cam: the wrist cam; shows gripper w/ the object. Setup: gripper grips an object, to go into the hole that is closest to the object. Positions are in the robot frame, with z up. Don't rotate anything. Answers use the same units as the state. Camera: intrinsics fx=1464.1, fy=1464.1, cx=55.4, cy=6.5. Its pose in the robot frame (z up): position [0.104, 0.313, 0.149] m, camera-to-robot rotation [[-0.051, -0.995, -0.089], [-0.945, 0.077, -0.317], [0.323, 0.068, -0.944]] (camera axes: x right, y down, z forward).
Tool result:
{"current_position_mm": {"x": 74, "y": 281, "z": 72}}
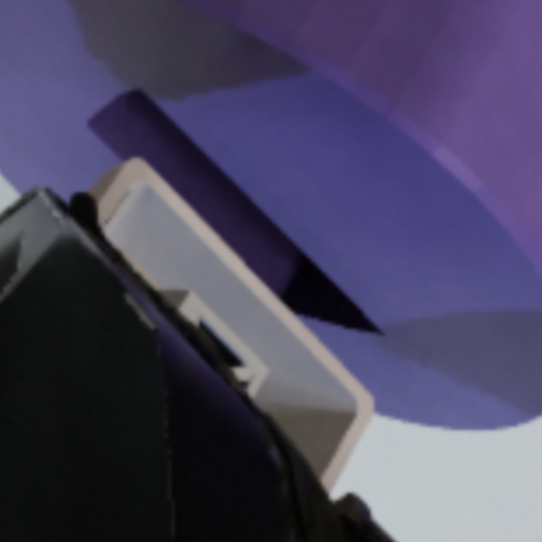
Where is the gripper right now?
{"x": 74, "y": 281, "z": 72}

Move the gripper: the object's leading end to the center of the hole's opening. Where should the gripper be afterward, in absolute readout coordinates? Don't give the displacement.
{"x": 77, "y": 279, "z": 68}
